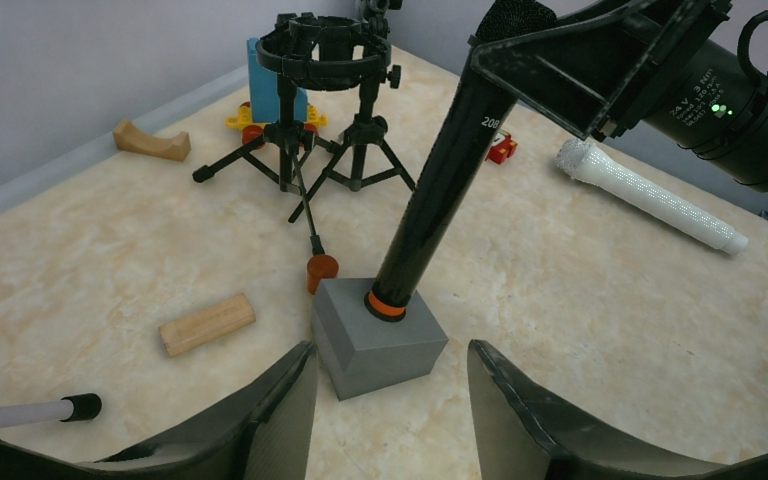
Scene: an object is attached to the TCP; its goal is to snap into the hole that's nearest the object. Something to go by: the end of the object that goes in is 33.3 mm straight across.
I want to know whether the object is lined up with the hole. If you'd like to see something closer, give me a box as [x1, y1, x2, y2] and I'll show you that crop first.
[290, 170, 480, 360]
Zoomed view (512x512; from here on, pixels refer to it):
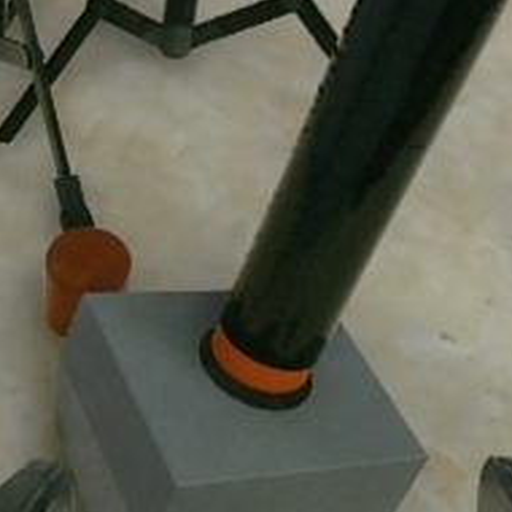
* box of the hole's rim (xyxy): [198, 323, 312, 410]
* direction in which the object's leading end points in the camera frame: [-0.36, 0.81, 0.47]
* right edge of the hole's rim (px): (310, 393)
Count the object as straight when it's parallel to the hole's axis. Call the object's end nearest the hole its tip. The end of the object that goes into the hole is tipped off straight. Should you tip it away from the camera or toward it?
away
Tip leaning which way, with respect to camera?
Toward the camera.
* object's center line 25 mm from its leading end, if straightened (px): (288, 299)
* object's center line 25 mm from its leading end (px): (288, 296)
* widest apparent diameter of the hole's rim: 122 px
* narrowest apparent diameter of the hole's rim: 76 px
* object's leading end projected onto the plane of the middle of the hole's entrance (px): (256, 362)
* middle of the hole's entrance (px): (256, 366)
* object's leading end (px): (258, 359)
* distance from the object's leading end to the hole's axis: 2 mm
